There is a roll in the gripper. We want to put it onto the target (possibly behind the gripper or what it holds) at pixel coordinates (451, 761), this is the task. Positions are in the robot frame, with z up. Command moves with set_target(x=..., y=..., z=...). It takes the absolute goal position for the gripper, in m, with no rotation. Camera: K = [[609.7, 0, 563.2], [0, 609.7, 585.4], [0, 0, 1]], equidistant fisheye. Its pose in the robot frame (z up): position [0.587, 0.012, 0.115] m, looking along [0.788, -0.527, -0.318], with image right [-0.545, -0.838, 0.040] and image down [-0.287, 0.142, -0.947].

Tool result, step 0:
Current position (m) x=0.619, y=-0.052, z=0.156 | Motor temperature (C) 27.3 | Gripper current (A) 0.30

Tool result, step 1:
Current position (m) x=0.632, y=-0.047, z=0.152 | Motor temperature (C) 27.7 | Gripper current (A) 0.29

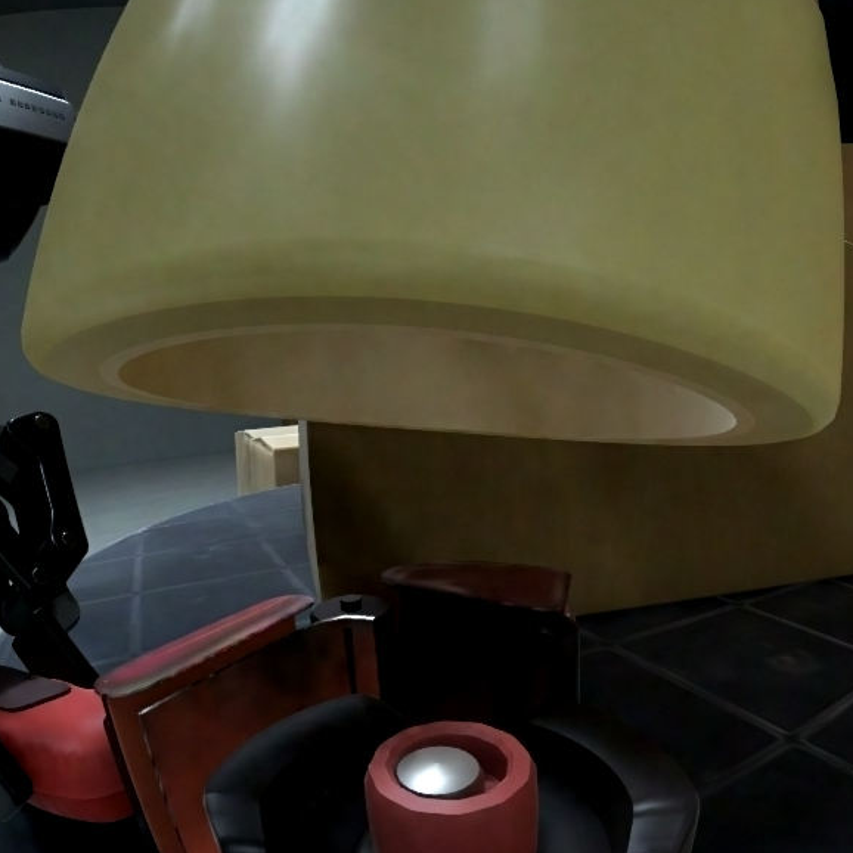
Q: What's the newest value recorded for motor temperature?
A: 27.7 C

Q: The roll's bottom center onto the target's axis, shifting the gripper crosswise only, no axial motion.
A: set_target(x=0.620, y=-0.045, z=0.152)
